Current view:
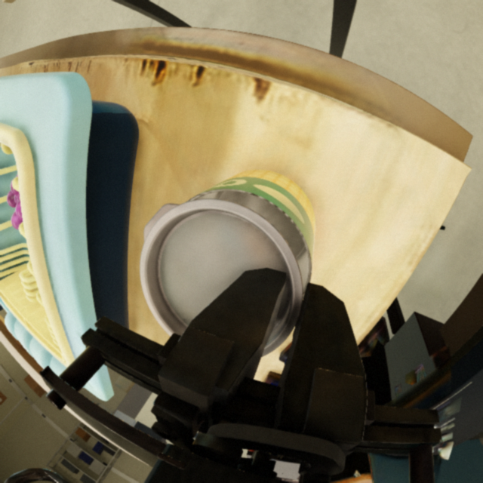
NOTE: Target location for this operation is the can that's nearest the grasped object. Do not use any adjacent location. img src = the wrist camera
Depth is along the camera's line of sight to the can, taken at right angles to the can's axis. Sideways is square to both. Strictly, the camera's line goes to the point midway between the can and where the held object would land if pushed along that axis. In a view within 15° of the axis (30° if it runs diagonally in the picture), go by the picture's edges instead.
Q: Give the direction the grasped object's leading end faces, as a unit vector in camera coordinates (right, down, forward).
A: [0.29, -0.23, 0.93]

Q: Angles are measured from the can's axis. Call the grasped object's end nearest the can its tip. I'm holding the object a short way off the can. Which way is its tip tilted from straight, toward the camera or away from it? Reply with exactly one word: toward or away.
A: away

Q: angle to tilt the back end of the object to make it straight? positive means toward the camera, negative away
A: -9.6°

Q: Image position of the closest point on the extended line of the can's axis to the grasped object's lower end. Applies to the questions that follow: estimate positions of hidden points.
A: [223, 279]

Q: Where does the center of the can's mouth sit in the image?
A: [233, 264]

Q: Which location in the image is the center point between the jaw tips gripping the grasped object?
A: [291, 302]

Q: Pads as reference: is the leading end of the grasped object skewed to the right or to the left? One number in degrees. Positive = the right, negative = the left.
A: 0.1

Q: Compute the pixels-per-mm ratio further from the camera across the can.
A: 1.9

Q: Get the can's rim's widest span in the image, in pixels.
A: 146

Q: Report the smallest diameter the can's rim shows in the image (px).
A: 121

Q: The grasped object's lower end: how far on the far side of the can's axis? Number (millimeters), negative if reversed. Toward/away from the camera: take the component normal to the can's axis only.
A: 2.5

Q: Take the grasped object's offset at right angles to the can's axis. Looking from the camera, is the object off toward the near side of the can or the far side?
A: Far side

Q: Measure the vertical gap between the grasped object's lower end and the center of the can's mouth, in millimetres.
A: 11.9

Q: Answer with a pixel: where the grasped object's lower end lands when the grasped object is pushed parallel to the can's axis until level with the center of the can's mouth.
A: [230, 267]

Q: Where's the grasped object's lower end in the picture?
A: [220, 282]
